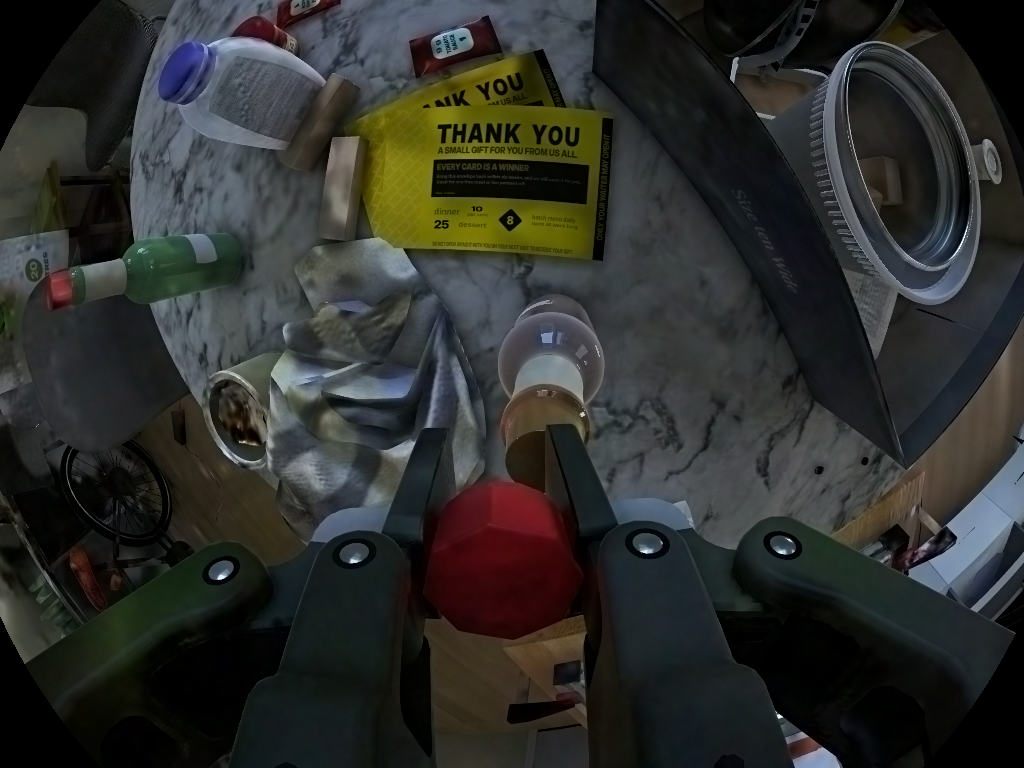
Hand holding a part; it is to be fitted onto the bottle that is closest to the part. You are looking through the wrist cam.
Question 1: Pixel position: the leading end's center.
[501, 538]
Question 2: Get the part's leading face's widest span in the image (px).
130 px
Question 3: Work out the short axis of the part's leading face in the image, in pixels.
105 px
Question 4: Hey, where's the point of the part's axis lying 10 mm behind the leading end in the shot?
[502, 572]
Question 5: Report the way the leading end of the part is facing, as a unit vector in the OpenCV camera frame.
[-0.03, -0.19, 0.98]
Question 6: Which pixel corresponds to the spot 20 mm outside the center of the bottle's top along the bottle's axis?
[536, 513]
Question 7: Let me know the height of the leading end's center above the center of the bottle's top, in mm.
29.8 mm
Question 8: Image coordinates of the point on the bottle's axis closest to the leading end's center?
[532, 546]
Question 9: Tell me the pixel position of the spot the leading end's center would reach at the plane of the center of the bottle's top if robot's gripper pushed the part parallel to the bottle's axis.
[518, 457]
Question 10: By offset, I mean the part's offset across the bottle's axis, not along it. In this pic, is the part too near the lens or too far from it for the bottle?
Too near
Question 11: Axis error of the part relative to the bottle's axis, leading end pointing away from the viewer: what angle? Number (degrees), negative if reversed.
9
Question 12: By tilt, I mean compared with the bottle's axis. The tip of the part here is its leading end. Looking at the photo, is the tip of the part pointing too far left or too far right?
It's pointing too far left.
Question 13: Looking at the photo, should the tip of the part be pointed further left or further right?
It should be pointed further right.
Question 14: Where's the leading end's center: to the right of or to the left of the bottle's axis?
left
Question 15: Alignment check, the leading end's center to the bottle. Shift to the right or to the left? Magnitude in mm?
right, 5.7 mm
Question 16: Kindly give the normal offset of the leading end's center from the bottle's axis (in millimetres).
5.8 mm
